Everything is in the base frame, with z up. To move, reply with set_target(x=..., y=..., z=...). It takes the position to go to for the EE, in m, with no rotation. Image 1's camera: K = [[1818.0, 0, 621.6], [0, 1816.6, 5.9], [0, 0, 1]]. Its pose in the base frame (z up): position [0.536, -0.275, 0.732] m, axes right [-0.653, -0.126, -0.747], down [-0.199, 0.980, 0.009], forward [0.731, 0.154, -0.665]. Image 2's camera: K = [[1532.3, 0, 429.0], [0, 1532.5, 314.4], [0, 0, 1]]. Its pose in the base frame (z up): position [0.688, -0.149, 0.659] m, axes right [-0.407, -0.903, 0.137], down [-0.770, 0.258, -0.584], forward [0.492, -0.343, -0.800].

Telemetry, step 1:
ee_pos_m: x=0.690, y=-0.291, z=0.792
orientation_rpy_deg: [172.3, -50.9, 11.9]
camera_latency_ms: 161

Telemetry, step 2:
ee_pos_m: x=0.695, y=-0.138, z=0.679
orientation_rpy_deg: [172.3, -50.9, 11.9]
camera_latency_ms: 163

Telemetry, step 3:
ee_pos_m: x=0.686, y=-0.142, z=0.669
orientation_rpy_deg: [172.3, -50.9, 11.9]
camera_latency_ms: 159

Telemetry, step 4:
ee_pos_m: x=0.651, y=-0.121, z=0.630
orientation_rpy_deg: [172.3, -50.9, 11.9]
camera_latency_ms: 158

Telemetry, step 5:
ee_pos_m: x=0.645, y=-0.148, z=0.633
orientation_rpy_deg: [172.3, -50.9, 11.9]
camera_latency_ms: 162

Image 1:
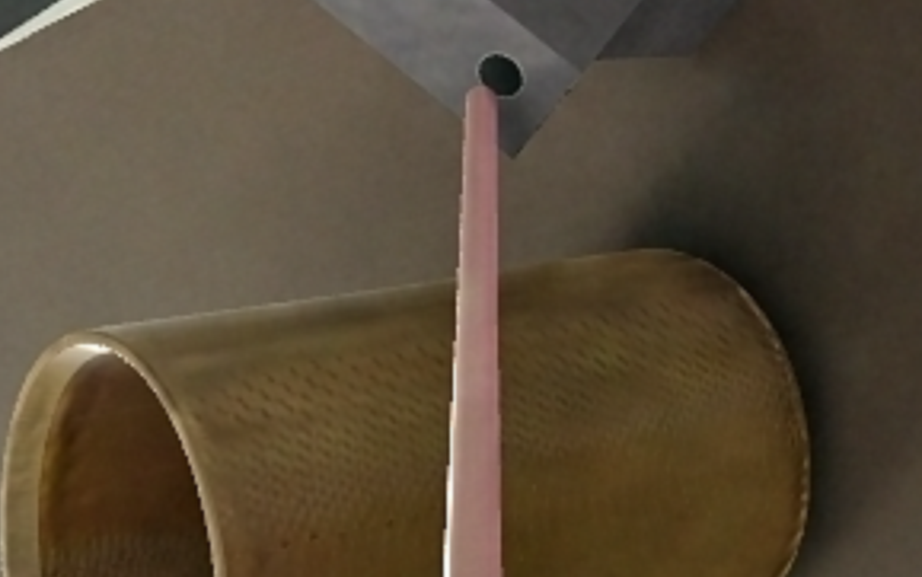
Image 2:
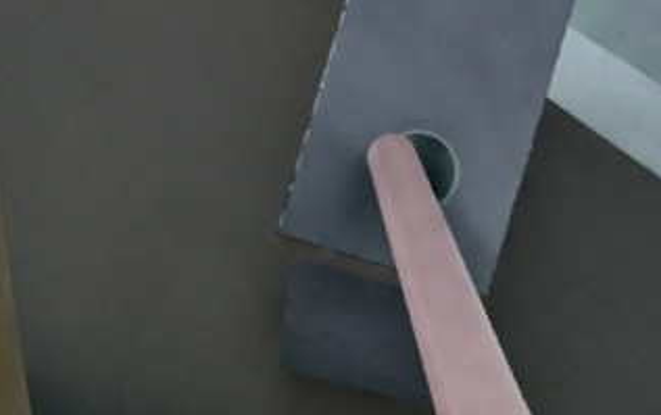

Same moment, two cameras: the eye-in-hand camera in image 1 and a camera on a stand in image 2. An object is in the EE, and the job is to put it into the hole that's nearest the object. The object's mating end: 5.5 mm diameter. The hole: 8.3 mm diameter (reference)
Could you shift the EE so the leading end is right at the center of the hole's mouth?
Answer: set_target(x=0.644, y=-0.151, z=0.630)
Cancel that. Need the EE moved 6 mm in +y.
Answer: set_target(x=0.645, y=-0.142, z=0.633)
